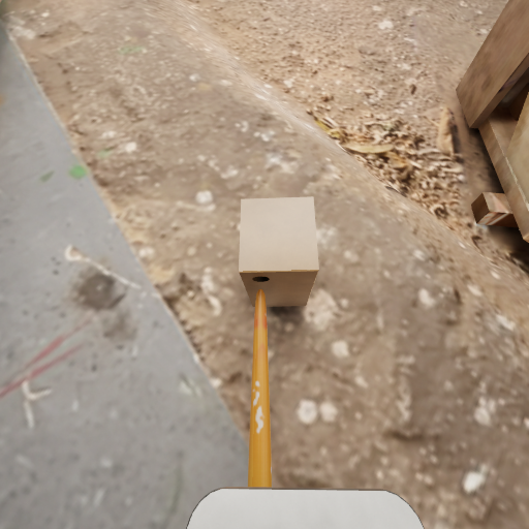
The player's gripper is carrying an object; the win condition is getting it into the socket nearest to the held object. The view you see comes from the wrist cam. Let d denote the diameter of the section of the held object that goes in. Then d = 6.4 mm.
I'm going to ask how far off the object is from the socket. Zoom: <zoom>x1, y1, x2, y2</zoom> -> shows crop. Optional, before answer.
<zoom>210, 250, 320, 360</zoom>
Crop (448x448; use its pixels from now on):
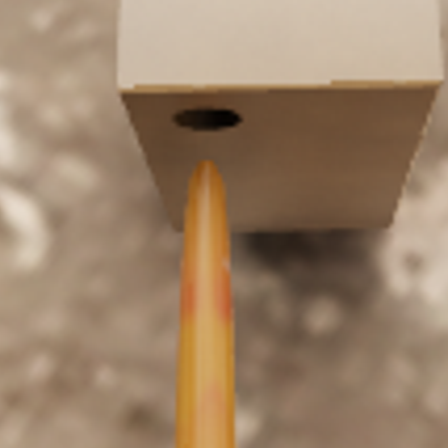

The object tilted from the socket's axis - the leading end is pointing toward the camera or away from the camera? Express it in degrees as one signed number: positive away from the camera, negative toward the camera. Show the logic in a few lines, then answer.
If it were straight, the object would be seen about 73° from end-on
It's seen about 73° from end-on
Its tail end leans 73 - 73 = 0°
Answer: 0

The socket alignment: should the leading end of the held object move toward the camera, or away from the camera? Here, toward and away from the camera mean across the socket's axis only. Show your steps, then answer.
Leading end at (206,162), socket at (207,119)
Gap along the axis ≈ 3.2 mm
Pushed straight in, it lands at (206,138)
Its miss has a component of 19.5 px away from the camera
Scale that way ≈ 2.46 px/mm
Offset = 19.5 / 2.46 = 7.9 mm
Answer: toward

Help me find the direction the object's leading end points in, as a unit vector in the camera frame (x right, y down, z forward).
[0.00, -0.93, 0.37]

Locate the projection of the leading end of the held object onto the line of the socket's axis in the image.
(207,144)

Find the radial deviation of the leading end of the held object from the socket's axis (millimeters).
7.9 mm
